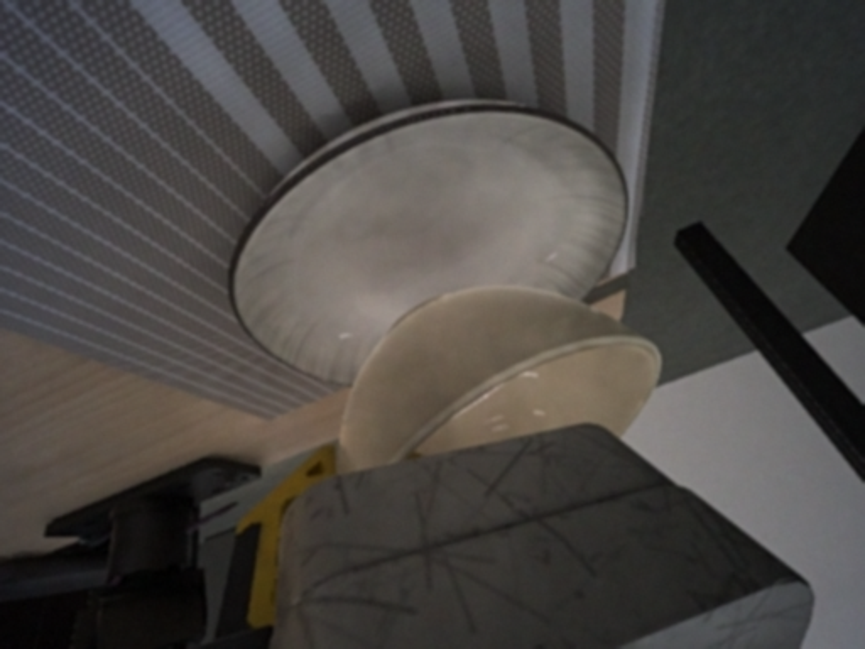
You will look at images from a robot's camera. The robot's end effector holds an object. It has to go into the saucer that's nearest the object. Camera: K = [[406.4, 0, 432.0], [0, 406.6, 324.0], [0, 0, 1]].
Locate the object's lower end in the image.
(435, 343)
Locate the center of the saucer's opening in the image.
(440, 294)
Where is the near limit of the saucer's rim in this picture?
(393, 127)
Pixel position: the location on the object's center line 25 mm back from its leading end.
(462, 382)
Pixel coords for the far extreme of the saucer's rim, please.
(462, 369)
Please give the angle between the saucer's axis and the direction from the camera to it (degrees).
54.6
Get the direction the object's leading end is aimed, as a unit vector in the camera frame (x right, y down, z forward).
[-0.44, -0.62, 0.65]
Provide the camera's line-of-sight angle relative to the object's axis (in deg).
52.0
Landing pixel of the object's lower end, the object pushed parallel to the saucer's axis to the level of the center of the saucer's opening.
(422, 302)
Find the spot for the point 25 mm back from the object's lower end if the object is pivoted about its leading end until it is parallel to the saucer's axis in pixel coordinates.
(450, 393)
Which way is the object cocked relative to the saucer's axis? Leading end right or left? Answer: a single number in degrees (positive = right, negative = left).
-13.8
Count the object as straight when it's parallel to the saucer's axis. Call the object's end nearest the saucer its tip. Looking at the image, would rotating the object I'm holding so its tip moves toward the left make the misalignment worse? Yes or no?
Yes
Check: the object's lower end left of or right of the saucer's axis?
left
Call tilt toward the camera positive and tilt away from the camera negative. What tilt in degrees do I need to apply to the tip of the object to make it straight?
+9.7°
